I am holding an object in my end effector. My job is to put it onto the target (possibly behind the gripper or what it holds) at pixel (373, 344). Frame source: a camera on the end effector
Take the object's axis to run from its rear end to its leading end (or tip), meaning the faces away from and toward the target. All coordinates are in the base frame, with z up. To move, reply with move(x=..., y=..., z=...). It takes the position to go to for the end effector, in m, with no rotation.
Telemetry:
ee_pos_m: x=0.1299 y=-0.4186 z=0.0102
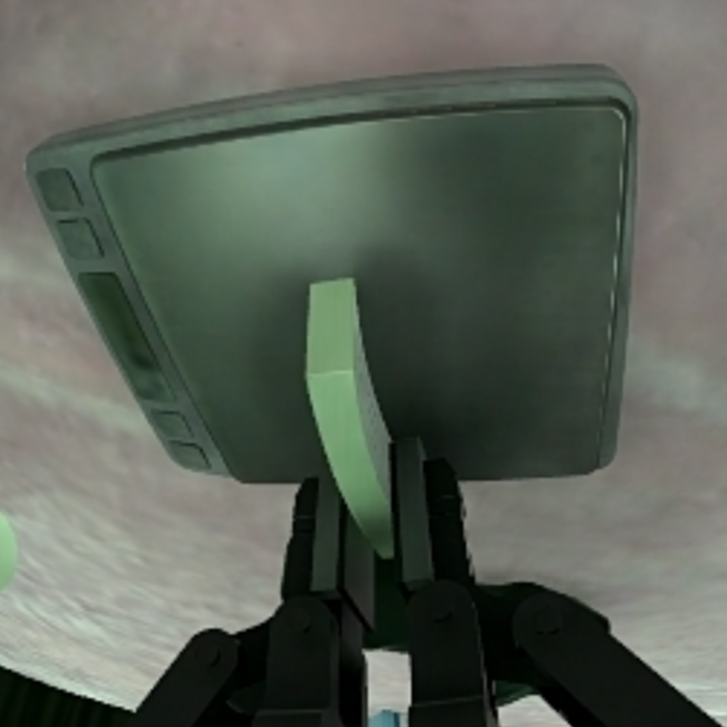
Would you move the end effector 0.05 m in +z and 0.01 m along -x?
move(x=0.1199, y=-0.4186, z=0.0602)
